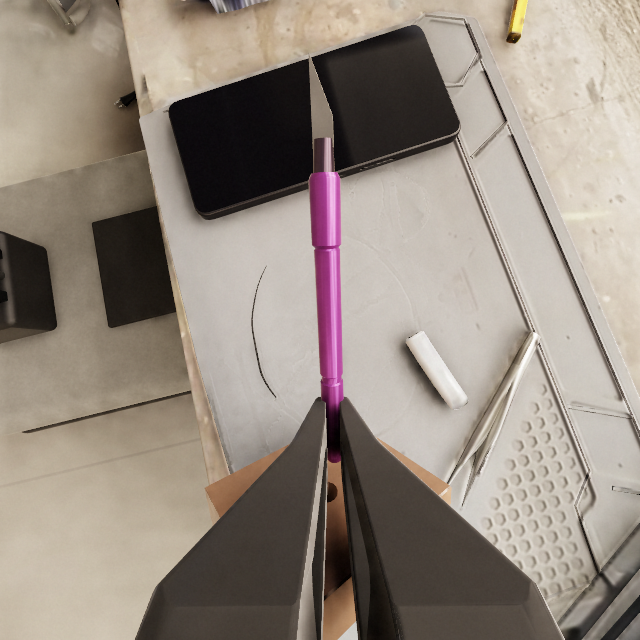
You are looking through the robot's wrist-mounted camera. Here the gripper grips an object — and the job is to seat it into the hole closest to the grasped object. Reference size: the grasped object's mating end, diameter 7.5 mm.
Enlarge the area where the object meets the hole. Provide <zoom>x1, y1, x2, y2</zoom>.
<zoom>250, 380, 410, 540</zoom>
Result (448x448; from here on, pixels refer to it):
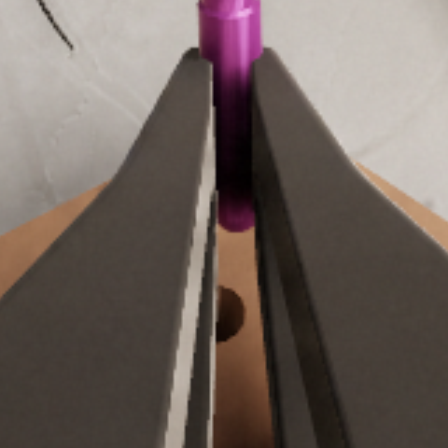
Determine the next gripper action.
Shift the object 4.5 mm left and 2.4 mm towards the camera. Then guide it straight in.
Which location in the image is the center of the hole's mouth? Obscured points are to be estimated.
[208, 313]
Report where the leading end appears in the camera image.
[236, 217]
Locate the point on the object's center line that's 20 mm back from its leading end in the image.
[232, 85]
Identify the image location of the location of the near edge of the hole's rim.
[210, 345]
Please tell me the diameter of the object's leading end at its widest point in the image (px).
55
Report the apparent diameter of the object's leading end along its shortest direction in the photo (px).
40
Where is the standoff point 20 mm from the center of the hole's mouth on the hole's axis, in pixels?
[198, 185]
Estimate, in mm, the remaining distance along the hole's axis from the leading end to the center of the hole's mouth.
12.6 mm
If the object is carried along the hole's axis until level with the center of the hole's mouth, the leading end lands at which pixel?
[241, 296]
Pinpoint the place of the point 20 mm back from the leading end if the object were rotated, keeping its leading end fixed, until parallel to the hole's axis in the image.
[228, 82]
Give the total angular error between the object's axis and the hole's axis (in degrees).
2.1
